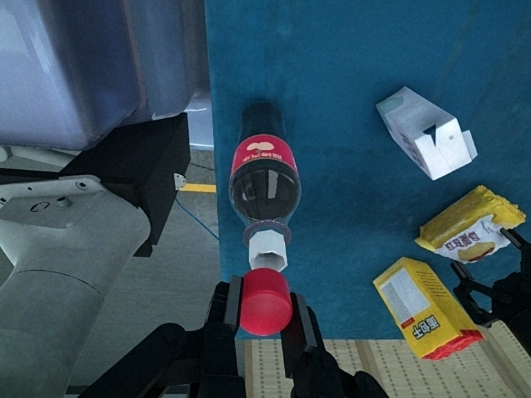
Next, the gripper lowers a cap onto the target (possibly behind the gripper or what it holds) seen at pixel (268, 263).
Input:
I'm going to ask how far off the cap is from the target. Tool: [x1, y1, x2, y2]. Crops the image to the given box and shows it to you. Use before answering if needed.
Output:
[200, 240, 310, 350]
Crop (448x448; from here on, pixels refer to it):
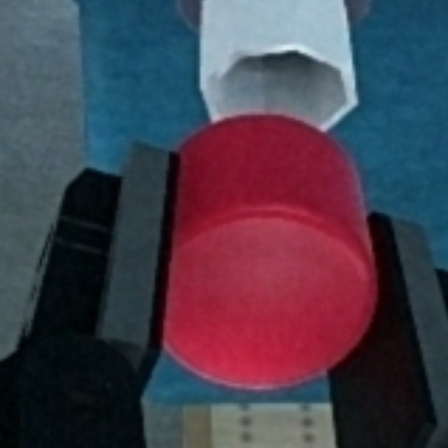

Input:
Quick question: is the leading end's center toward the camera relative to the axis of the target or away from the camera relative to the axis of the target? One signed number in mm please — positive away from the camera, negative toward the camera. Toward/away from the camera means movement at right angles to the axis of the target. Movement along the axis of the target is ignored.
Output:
4.4

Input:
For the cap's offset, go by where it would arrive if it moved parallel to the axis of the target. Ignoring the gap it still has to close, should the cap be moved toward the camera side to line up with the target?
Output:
Yes

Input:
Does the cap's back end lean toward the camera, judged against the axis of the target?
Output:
Yes

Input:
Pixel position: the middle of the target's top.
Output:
(279, 95)

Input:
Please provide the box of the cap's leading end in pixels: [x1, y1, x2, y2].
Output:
[155, 113, 361, 285]

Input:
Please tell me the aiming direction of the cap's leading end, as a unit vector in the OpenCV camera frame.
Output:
[-0.03, -0.31, 0.95]

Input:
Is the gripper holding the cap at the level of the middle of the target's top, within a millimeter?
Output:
No

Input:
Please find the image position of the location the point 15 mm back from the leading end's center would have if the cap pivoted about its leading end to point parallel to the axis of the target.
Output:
(261, 301)

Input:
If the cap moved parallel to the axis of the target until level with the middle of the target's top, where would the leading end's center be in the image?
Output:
(256, 113)
